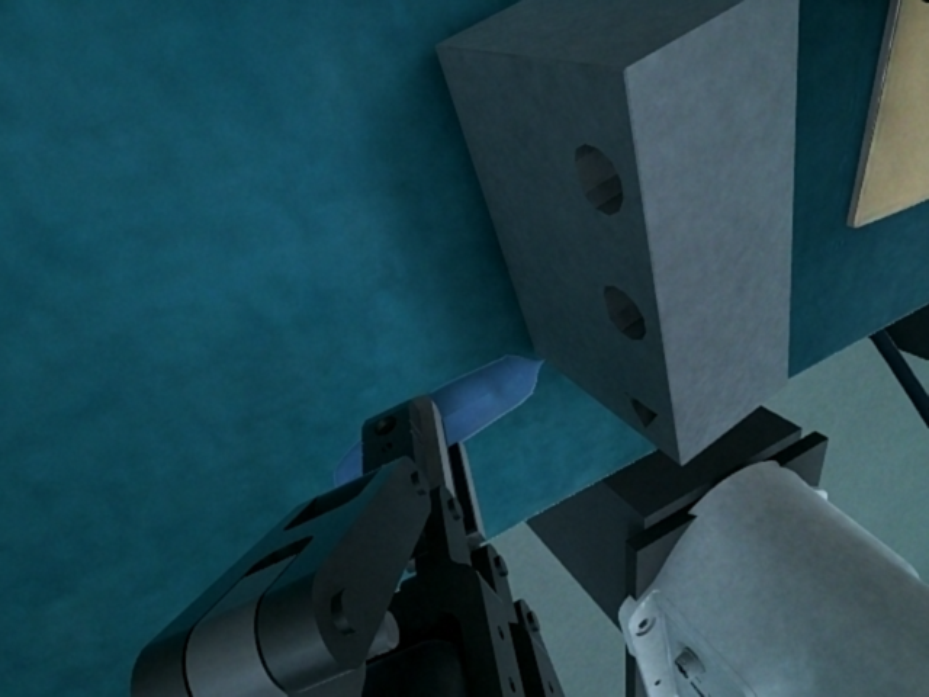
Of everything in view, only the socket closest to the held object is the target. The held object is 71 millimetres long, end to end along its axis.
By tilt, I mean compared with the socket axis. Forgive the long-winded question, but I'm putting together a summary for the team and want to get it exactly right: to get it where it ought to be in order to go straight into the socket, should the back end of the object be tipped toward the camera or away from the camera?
Toward

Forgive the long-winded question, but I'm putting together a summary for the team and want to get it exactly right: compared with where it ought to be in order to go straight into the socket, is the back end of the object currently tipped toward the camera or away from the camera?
Away

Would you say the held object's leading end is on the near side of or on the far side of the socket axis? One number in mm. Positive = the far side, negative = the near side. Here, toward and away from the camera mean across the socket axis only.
4.4

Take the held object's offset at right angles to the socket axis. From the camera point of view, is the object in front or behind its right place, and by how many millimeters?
Behind, 4.4 mm

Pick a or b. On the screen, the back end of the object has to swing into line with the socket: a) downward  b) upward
a

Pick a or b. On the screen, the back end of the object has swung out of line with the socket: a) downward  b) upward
b
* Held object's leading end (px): (545, 359)
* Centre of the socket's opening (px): (623, 313)
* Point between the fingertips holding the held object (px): (416, 448)
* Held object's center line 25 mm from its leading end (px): (471, 402)
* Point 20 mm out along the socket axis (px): (570, 349)
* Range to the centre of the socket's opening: 18.3 cm

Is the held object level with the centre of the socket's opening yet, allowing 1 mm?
No
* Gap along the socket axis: 26.3 mm
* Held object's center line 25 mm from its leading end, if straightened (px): (475, 406)
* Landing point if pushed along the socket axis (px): (614, 312)
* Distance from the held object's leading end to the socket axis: 4.8 mm
